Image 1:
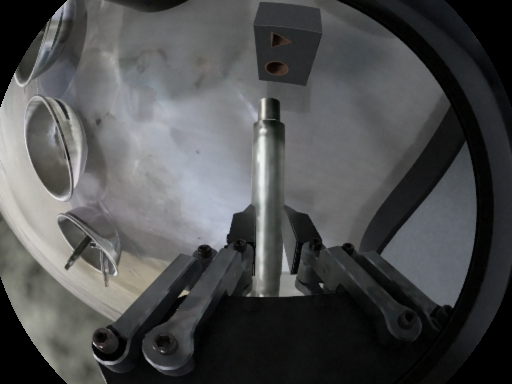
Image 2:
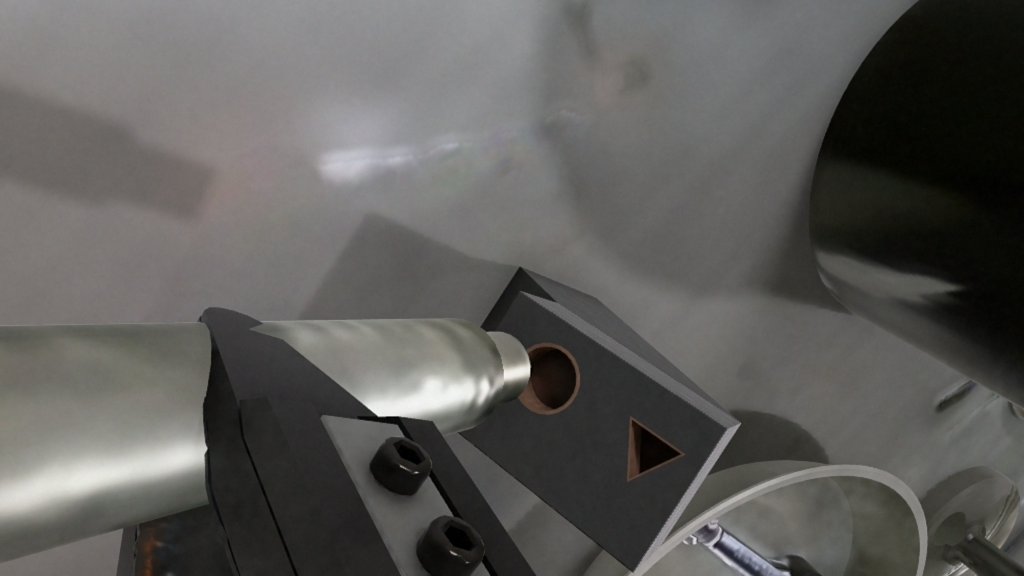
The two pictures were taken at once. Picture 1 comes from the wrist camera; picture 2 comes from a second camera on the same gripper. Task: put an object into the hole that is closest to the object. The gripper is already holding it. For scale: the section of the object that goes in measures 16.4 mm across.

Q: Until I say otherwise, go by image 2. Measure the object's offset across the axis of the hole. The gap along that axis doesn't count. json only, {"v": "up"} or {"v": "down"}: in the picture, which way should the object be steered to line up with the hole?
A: {"v": "down"}
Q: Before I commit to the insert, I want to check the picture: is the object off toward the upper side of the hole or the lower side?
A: It's off toward the upper side in the picture.
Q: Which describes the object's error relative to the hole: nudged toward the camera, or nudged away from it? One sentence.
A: It's nudged toward the camera.
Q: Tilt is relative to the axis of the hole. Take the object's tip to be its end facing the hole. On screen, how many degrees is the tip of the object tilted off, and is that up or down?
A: 6°, up
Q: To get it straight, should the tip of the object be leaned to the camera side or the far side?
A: Lean it 4° to the far side.
